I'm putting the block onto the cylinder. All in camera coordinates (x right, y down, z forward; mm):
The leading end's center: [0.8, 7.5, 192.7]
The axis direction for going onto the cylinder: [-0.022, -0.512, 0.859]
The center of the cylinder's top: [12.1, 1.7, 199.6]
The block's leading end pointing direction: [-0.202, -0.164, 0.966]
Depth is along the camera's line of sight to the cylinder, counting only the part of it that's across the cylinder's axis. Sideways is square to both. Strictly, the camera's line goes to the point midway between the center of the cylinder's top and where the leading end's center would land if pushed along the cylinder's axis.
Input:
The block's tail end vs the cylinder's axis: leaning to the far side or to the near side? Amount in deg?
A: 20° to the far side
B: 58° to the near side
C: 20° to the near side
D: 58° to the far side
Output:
C
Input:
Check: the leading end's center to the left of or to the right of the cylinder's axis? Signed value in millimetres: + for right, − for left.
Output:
-11.6
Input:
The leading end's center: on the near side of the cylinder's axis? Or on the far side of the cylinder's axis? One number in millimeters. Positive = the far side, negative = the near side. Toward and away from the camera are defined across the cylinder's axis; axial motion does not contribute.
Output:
+0.4
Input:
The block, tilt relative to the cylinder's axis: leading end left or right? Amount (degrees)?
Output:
Left, 12°
